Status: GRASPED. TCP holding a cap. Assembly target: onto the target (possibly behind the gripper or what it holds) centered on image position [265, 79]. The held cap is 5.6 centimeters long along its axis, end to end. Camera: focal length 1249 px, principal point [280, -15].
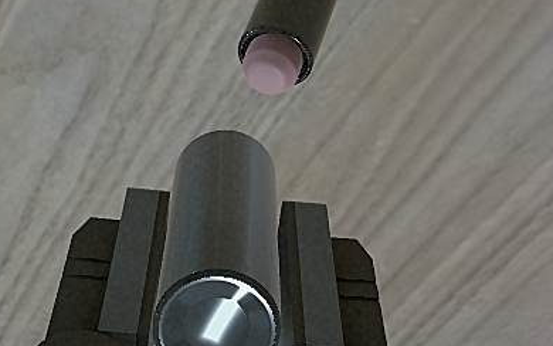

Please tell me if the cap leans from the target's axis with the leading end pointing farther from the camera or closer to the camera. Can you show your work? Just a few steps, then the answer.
If it were straight, the cap would be seen about 49° from end-on
It's seen about 22° from end-on
Its rear end leans 49 - 22 = 27° closer to the camera, so its leading end points farther from the camera
So: Farther
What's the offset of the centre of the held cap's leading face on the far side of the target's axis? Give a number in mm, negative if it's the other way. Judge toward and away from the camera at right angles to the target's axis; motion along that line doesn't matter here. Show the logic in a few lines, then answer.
Leading end at [225, 177], target at [265, 79]
Gap along the axis ≈ 27.9 mm
Pushed straight on, it lands at [264, 79]
Its miss has a component of 0.6 px farther from the camera
Scale that way ≈ 3.61 px/mm
Offset = 0.6 / 3.61 = 0.2 mm
So: 0.2
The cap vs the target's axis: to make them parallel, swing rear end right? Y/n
No
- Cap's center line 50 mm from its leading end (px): [218, 309]
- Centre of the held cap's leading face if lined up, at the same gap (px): [226, 177]
